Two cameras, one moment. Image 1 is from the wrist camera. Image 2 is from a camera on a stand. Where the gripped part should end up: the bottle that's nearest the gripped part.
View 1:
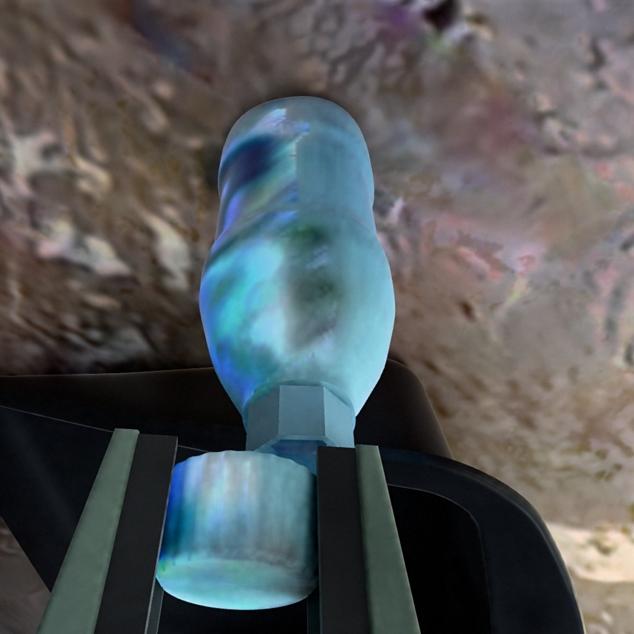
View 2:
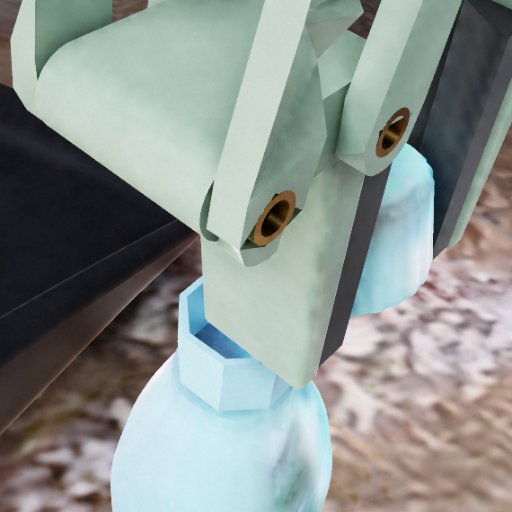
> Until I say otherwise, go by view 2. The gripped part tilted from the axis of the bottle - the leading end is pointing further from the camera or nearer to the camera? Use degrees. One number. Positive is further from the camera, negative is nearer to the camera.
-8
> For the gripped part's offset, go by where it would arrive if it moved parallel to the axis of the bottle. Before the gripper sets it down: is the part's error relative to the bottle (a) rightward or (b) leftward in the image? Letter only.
a
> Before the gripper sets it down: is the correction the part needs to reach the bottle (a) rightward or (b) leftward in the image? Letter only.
b
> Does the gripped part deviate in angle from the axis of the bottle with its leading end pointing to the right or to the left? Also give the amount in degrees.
13° right
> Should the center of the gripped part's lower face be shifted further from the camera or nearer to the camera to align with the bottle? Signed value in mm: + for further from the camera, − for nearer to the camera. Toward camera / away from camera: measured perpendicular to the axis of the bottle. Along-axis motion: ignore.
-4
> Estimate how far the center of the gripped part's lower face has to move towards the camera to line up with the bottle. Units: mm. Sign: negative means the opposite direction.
4
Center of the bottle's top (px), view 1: (299, 473)
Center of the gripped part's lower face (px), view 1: (243, 487)
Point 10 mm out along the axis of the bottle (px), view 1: (299, 508)
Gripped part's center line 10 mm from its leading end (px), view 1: (240, 535)
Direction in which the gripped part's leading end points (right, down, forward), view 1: [0.01, -0.79, 0.62]
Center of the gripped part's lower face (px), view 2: (344, 261)
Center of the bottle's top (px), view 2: (244, 312)
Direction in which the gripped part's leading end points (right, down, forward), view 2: [0.07, 0.78, 0.63]
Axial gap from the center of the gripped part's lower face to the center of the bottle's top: 15 mm
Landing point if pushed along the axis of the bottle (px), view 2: (330, 312)
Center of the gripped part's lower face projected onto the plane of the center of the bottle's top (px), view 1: (247, 432)
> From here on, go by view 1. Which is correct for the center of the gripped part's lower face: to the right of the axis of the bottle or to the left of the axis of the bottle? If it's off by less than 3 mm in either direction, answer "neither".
Left
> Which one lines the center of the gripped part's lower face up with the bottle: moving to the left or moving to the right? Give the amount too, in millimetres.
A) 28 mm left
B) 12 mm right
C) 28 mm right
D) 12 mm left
B
